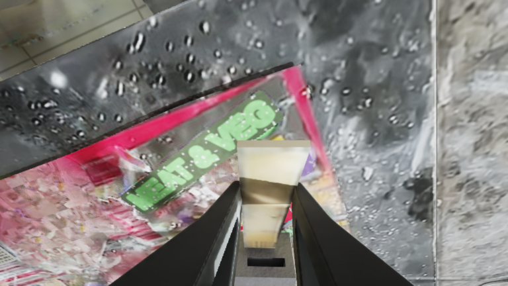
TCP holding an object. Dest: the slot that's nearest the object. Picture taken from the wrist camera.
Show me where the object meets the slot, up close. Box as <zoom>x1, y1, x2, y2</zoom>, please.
<zoom>150, 110, 320, 280</zoom>
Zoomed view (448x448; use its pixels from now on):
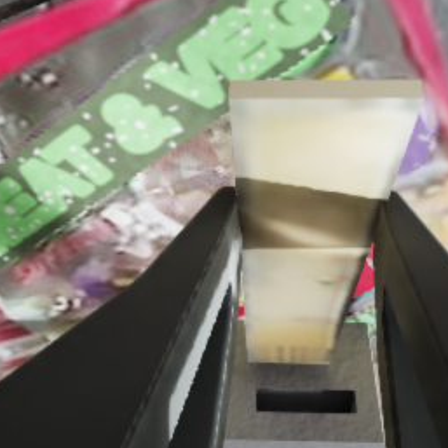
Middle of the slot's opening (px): (306, 400)
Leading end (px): (288, 357)
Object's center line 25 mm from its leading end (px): (291, 332)
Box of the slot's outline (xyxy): [255, 388, 357, 413]
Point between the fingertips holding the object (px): (308, 217)
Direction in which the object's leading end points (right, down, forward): [-0.01, 0.56, 0.83]
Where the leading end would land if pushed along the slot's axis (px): (288, 361)
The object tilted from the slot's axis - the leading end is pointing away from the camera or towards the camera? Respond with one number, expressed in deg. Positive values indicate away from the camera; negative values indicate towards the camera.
25
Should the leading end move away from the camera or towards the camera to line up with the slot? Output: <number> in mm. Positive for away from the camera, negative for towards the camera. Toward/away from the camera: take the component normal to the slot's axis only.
-11.0
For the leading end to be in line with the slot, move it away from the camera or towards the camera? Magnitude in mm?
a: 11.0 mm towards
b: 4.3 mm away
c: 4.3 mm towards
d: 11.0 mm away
a
